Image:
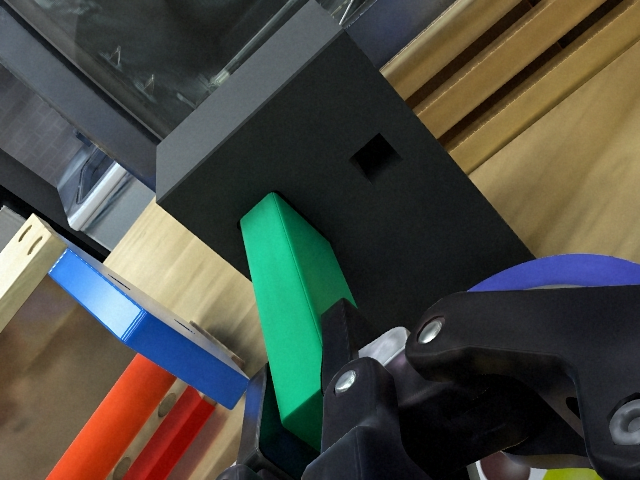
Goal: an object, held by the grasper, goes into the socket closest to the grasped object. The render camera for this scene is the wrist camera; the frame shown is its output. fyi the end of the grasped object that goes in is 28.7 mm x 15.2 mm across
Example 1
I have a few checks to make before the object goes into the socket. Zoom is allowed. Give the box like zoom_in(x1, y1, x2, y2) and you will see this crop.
zoom_in(140, 100, 400, 360)
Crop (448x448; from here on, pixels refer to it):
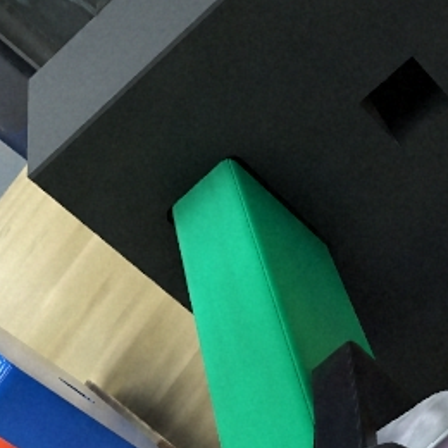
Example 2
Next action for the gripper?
Shift the object 1.9 mm further from the camera. Then push it straight in.
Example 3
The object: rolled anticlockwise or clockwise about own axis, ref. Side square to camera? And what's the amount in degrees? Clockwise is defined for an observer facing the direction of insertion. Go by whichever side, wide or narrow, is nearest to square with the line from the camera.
Anticlockwise, 27°
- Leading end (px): (251, 230)
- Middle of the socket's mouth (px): (254, 235)
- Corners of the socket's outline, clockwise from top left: (161, 215), (233, 150), (343, 255), (274, 313)
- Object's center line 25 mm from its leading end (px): (273, 299)
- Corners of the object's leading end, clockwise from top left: (167, 209), (228, 153), (331, 249), (272, 300)
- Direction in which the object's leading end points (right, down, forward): [-0.19, -0.47, 0.86]
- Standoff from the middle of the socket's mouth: 0.9 mm
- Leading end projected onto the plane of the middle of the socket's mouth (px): (250, 227)
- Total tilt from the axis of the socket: 0°
